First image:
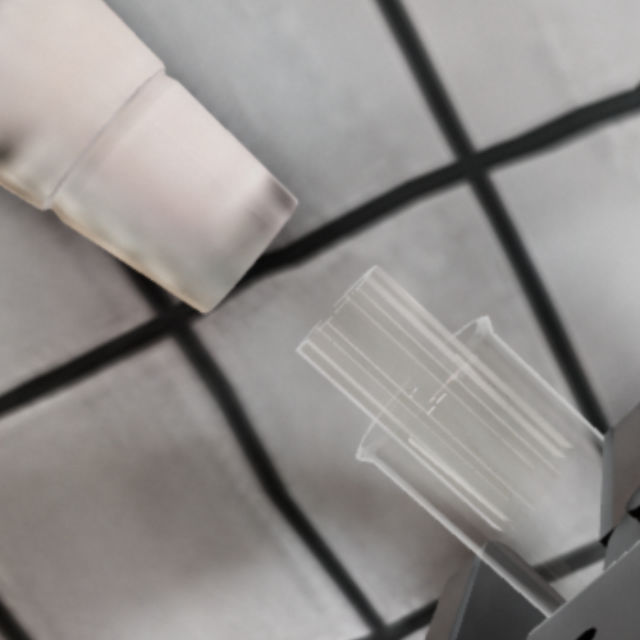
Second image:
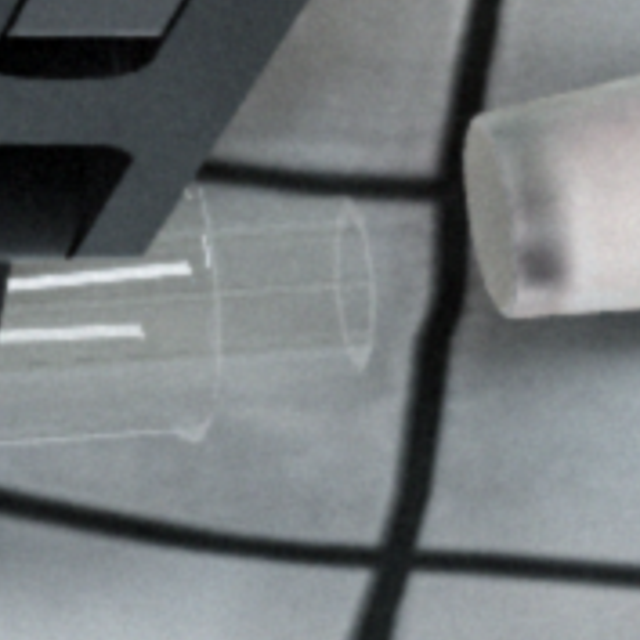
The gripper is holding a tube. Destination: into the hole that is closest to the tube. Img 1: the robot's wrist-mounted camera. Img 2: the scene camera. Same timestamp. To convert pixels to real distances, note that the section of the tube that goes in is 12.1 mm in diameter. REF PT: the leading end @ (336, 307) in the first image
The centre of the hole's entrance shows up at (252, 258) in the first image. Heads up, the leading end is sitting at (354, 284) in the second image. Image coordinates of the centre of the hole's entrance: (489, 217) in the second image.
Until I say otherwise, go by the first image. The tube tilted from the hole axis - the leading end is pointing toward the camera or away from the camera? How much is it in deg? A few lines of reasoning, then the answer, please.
Leading end at (336, 307)
30 mm back along its center line: (537, 491)
If it were straight, that would be at (543, 476)
The difference has a component of 6.0 px toward the camera
At about 2.87 px/mm, that's 6.0 / 2.87 = 2.1 mm
Its back end leans asin(2.1 / 30) = 4° that way, so its leading end points away from the camera
=> Away, 4 degrees
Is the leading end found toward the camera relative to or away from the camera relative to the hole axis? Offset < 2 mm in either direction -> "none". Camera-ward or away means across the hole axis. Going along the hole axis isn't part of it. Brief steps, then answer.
The first image: leading end at (336, 307), hole at (252, 258)
The second image: leading end at (354, 284), hole at (489, 217)
Let g be the gap along the axis, d the offset away from the first image's camera, and s the offset downward in the first image
s ≈ -1.5 mm
In the first image it looks 9.8 mm out along the axis: 1.0 g - 0.05 d = 9.8
In the second image it looks 3.3 mm across the axis (down is positive): 0.49 d - 0.87 s = 3.3
Solving: g = 10.0 mm, d = 4.1 mm
=> Away
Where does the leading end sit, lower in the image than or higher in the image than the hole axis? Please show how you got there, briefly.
Leading end at (336, 307), hole at (252, 258)
Gap along the axis ≈ 10.0 mm
Pushed straight in, it lands at (260, 246)
Its miss has a component of 14.7 px up in the image
Scale that way ≈ 9.77 px/mm
Offset = 14.7 / 9.77 = 1.5 mm
=> Higher
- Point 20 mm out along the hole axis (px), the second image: (219, 259)
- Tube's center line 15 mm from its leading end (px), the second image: (151, 299)
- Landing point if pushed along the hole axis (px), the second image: (488, 262)
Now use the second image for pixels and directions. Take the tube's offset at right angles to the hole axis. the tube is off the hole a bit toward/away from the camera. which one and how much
away, 2.8 mm
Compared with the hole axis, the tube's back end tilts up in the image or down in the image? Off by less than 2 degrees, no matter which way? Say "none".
Up
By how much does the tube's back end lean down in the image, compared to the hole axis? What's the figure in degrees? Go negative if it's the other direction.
-5
